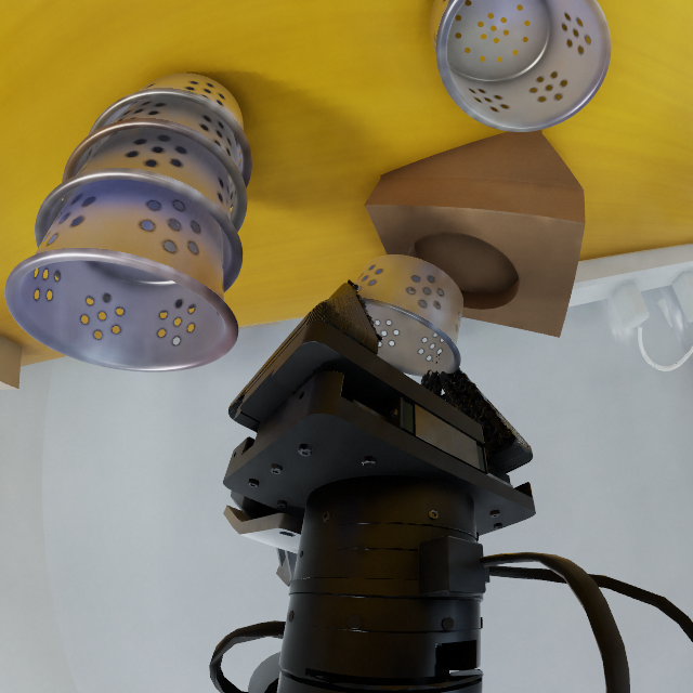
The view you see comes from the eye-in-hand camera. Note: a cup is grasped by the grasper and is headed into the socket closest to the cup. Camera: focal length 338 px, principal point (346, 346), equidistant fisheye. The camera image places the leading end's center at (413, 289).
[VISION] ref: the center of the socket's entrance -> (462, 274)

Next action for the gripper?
Move the cup 23.2 mm right and 6.4 mm to the near side. Then guide it straight in.
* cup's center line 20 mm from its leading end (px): (401, 318)
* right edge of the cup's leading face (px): (462, 308)
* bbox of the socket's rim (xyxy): [407, 232, 519, 309]
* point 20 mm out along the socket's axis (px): (452, 303)
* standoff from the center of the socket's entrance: 17.3 mm
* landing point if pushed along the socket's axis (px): (422, 266)
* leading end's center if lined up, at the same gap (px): (454, 299)
